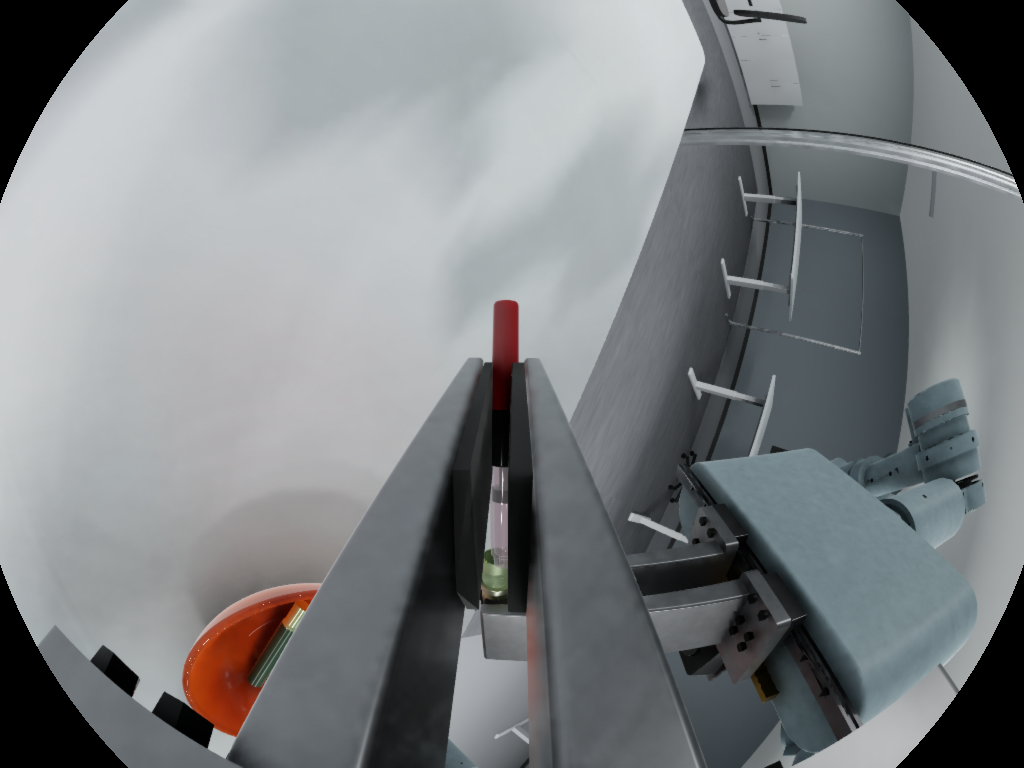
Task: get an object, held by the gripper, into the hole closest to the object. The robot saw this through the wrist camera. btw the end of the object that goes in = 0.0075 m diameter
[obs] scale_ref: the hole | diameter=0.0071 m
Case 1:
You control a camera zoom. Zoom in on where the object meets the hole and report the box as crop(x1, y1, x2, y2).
crop(390, 440, 580, 630)
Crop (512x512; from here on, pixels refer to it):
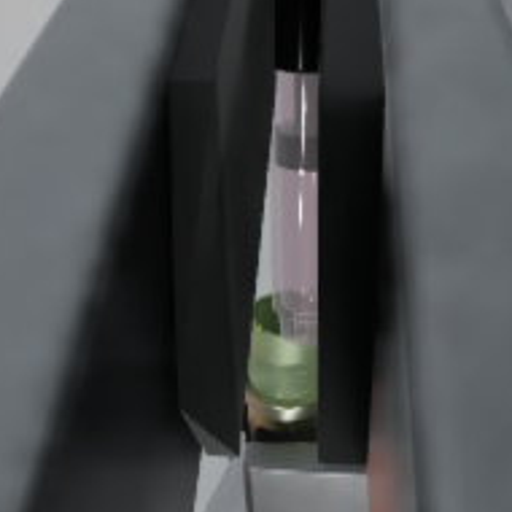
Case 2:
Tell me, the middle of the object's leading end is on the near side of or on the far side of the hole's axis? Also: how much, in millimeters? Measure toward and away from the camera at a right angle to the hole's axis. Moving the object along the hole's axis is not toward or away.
Near side, 6.8 mm
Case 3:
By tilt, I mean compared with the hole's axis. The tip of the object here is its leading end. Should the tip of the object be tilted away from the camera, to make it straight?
Yes
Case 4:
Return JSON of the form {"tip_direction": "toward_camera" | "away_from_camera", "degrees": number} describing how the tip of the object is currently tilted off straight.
{"tip_direction": "toward_camera", "degrees": 16}
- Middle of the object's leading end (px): (307, 334)
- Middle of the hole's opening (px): (286, 312)
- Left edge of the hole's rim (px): (254, 312)
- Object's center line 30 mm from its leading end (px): (308, 59)
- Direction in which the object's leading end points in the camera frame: [-0.01, 1.00, 0.03]
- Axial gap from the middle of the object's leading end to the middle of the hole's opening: 3.5 mm
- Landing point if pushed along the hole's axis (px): (307, 356)
